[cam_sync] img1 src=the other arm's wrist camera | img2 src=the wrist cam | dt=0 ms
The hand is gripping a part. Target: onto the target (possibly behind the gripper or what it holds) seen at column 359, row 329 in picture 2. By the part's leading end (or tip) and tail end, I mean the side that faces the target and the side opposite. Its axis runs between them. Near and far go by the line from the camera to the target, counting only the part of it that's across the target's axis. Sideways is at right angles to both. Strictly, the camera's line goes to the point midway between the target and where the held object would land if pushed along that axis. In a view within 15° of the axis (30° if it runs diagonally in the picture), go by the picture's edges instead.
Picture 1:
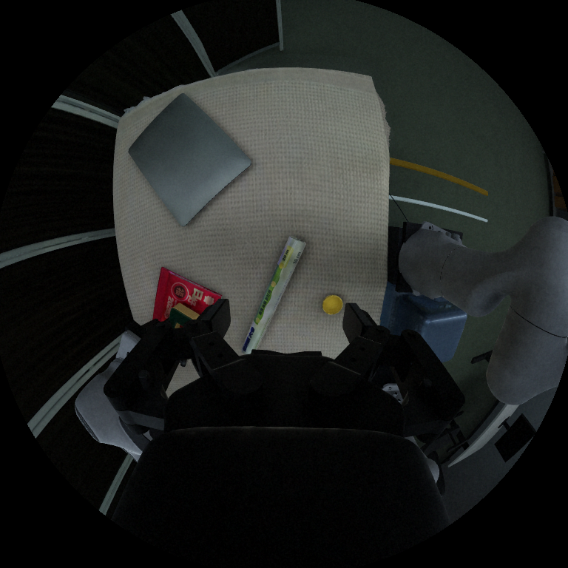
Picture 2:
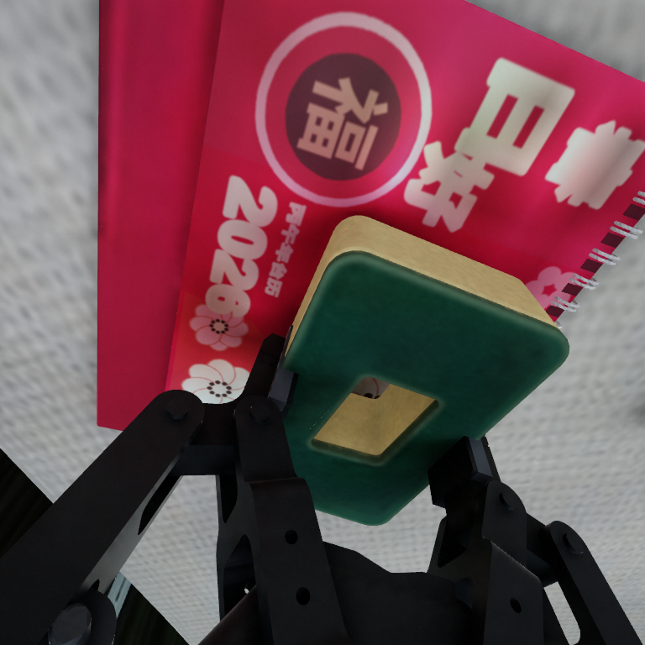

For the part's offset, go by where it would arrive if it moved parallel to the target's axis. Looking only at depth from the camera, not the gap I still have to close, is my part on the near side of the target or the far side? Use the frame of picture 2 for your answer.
It's on the far side.
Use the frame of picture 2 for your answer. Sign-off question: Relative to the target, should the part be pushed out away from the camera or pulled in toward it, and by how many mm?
In toward the camera, 10.3 mm
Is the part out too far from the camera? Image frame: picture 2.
Yes
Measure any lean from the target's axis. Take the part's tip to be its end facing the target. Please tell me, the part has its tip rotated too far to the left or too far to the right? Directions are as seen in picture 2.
Too far to the right.
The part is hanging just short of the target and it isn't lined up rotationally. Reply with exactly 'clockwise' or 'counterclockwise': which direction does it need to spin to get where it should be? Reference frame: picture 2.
counterclockwise
